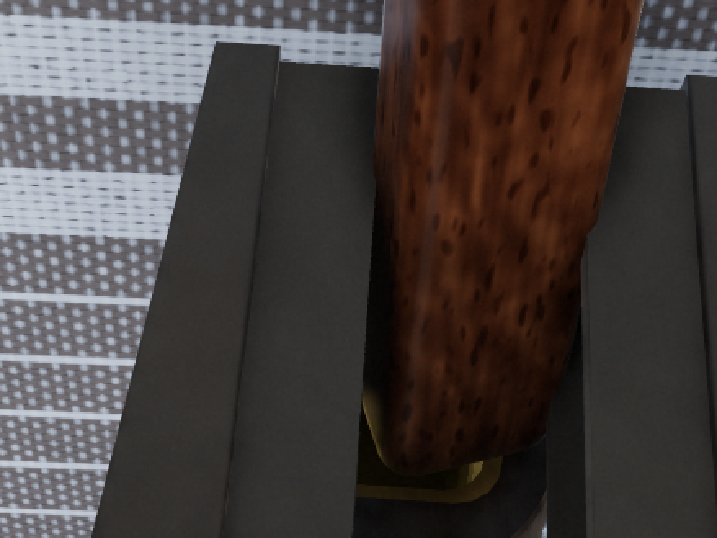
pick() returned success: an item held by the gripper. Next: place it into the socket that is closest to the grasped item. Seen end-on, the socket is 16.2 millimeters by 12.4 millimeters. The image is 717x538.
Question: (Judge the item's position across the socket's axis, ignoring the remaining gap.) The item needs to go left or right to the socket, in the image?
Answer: Left

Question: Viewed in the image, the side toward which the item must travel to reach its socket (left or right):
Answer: Left

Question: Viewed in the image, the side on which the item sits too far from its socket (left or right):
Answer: Right

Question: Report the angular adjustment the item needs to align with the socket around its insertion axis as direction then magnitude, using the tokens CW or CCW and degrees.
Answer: CW 19

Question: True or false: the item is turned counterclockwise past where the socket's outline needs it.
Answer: True

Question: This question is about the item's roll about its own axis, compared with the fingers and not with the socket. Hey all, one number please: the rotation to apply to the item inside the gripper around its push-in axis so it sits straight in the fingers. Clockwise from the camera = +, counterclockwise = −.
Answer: 19°

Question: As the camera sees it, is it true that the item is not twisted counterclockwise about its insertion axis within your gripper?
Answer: No

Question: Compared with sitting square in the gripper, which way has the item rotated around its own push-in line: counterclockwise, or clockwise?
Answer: It has rotated counterclockwise, by 19 degrees.
